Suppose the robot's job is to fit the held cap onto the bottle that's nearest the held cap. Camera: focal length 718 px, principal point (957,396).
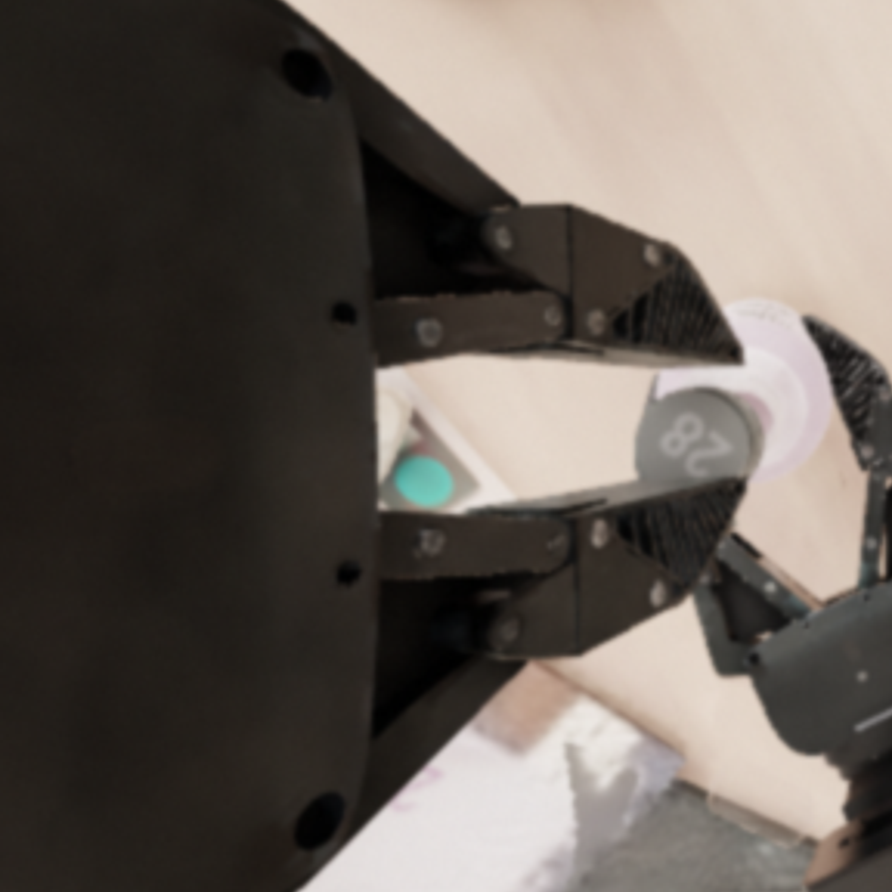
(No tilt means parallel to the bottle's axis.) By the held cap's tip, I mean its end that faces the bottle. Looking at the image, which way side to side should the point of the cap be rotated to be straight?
Left
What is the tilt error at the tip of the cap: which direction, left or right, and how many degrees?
Right, 7°
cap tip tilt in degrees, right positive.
7
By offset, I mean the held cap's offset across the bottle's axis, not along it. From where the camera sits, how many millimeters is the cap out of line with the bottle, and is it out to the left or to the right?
7 mm, to the left
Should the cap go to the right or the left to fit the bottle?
It should go to the right.
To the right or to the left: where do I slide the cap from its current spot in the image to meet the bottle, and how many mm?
To the right, 7 mm
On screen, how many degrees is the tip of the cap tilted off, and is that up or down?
12°, down
